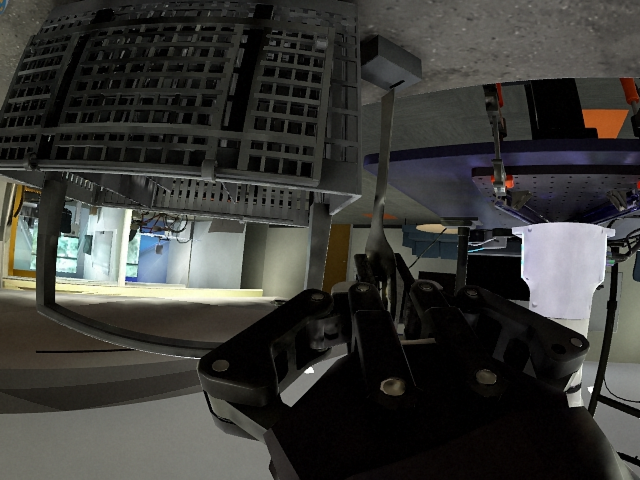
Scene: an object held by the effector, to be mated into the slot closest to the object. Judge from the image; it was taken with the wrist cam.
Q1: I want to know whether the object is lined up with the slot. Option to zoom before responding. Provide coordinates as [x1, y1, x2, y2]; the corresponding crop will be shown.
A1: [330, 50, 440, 160]
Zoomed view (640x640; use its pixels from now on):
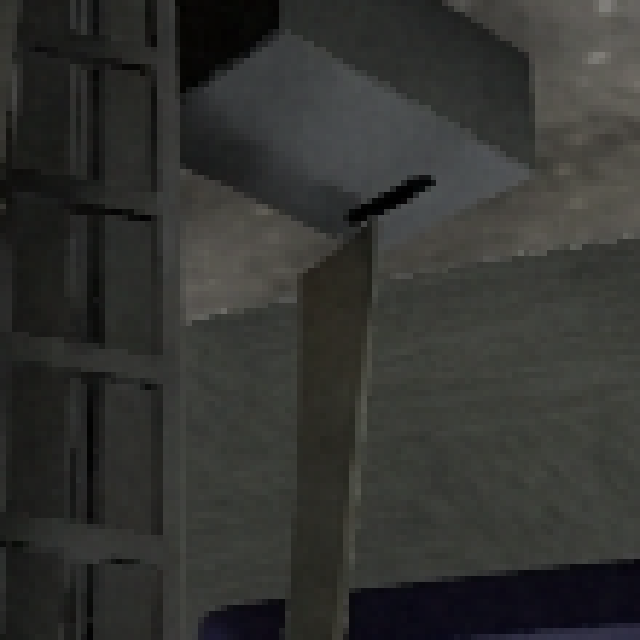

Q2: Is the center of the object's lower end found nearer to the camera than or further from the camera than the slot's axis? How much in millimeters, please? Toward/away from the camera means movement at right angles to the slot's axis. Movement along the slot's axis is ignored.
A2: 6.0 mm further

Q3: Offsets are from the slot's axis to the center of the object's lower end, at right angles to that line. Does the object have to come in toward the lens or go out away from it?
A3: in

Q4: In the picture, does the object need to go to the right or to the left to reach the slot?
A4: It needs to go to the right.

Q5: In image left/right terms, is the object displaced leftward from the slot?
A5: Yes

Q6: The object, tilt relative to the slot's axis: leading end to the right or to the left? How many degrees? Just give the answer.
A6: 0.7° left

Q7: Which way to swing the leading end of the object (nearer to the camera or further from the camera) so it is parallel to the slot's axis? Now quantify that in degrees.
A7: 18.0° nearer

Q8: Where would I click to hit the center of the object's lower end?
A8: (340, 249)

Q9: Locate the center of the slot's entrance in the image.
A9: (389, 200)

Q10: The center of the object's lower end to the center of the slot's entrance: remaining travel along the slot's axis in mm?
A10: 3.9 mm

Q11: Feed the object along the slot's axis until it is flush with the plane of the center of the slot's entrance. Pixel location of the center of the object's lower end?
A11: (340, 224)
